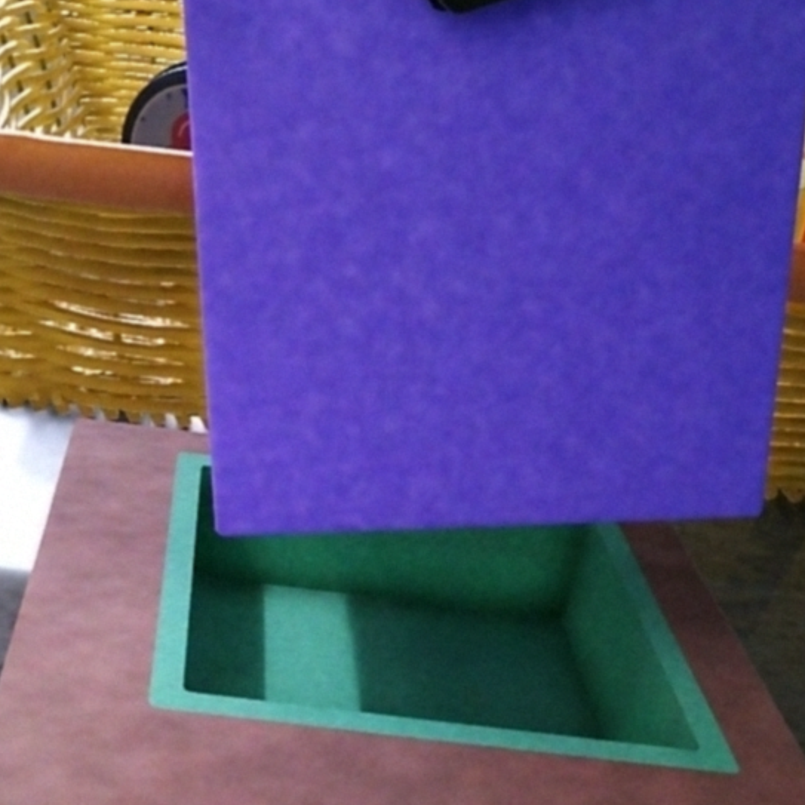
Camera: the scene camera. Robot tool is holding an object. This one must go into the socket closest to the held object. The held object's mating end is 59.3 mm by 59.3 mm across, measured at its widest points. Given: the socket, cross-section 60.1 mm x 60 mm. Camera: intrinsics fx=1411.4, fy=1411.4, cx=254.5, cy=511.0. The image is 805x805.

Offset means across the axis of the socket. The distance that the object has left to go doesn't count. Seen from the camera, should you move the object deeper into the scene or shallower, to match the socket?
Shallower
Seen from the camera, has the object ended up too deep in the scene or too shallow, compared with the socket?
Too deep
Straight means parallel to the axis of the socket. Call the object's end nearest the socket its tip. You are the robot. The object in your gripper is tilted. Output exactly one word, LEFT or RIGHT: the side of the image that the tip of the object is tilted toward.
RIGHT
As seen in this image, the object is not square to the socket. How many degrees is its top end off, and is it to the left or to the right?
11 degrees, to the left
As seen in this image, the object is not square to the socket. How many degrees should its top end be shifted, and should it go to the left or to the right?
11 degrees, to the right
